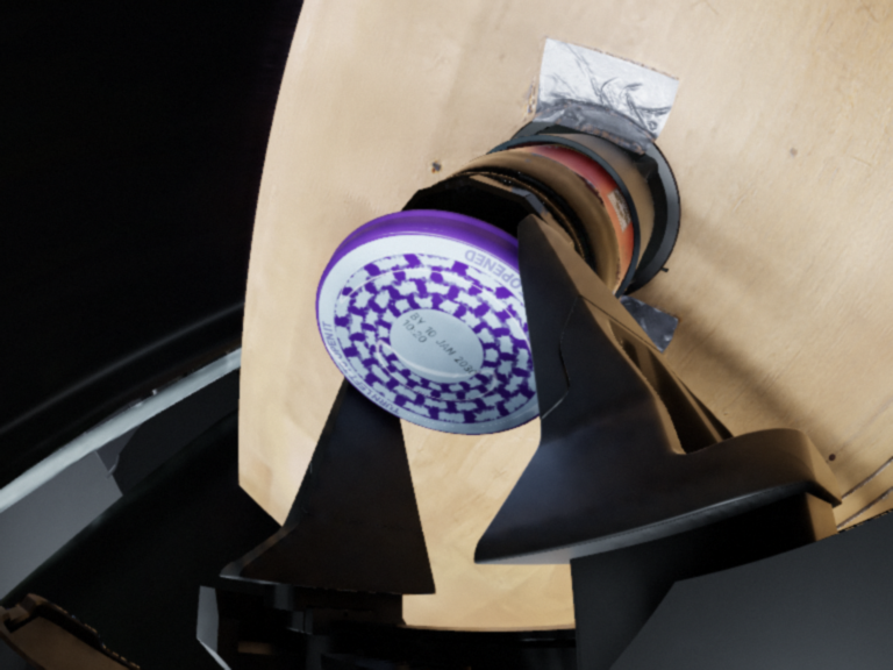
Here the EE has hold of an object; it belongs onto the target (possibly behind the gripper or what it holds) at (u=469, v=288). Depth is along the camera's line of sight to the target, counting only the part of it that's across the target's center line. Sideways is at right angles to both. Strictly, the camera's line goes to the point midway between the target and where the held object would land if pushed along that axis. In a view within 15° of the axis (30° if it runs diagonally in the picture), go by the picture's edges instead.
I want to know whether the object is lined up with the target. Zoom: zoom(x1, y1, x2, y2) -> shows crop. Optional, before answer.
zoom(150, 0, 590, 440)
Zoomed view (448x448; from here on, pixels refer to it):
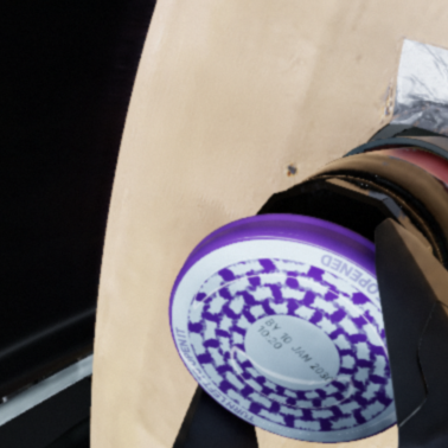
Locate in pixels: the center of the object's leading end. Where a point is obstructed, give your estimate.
(298, 337)
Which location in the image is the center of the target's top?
(325, 294)
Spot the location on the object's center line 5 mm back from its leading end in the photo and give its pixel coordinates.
(293, 350)
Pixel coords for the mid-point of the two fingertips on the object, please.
(293, 315)
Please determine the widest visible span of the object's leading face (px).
268 px
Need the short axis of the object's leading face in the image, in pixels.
201 px
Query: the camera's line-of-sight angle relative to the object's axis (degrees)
43.2 degrees
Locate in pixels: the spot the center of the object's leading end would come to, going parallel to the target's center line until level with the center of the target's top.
(325, 316)
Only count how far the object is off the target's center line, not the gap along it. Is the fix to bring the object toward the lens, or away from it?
Toward the lens, 4.6 mm.
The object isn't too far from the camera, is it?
Yes, it is.
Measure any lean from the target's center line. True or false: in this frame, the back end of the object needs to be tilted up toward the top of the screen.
True
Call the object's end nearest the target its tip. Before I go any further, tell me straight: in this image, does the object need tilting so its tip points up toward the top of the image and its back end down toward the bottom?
No
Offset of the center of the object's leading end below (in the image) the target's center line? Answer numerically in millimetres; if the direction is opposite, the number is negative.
4.6
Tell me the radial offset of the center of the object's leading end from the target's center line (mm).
6.5 mm
